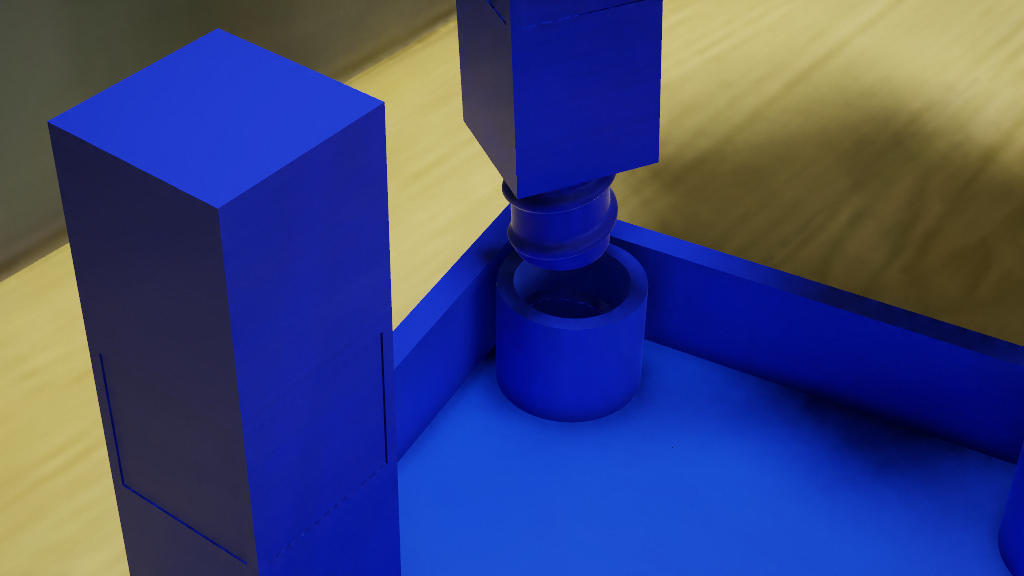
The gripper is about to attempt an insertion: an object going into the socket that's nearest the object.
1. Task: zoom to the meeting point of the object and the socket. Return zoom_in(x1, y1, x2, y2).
zoom_in(220, 0, 750, 530)
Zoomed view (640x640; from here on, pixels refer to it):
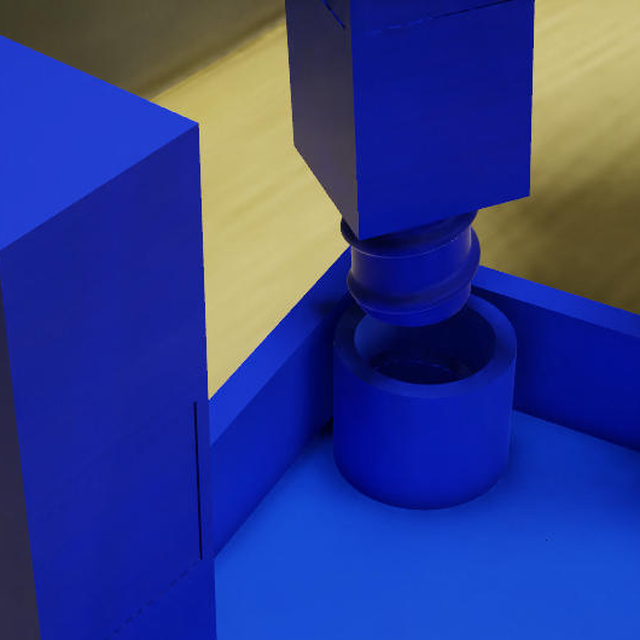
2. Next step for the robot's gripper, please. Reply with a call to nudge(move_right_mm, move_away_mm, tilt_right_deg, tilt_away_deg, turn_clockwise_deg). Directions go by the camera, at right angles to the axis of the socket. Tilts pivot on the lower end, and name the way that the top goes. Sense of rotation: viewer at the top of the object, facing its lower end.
nudge(2.9, -2.6, 3, 1, 0)
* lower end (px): [410, 291]
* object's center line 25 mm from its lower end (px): [408, 170]
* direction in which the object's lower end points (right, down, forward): [0.03, 0.77, 0.63]
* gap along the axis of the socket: 8.3 mm
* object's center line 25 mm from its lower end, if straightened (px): [415, 168]
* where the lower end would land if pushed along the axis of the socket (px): [409, 329]
